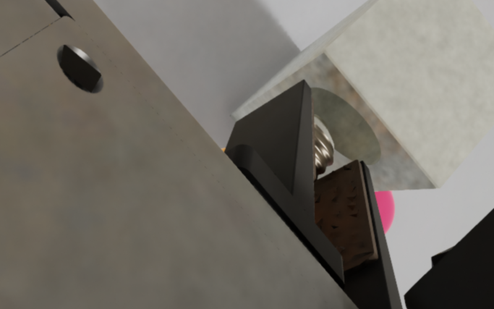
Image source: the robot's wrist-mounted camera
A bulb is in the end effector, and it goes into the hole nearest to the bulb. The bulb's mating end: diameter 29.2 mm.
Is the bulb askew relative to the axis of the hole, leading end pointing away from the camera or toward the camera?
Toward
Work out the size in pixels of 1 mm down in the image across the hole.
3.0
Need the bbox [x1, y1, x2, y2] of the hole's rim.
[302, 87, 380, 164]
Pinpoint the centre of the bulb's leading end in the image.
(322, 121)
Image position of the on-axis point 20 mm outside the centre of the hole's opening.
(299, 167)
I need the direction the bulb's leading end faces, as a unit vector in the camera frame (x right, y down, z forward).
[0.70, -0.68, 0.23]
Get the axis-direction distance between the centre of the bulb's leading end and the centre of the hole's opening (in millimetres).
3.1 mm
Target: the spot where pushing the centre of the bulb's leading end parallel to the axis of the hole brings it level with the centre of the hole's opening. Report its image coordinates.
(328, 115)
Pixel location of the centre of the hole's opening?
(339, 127)
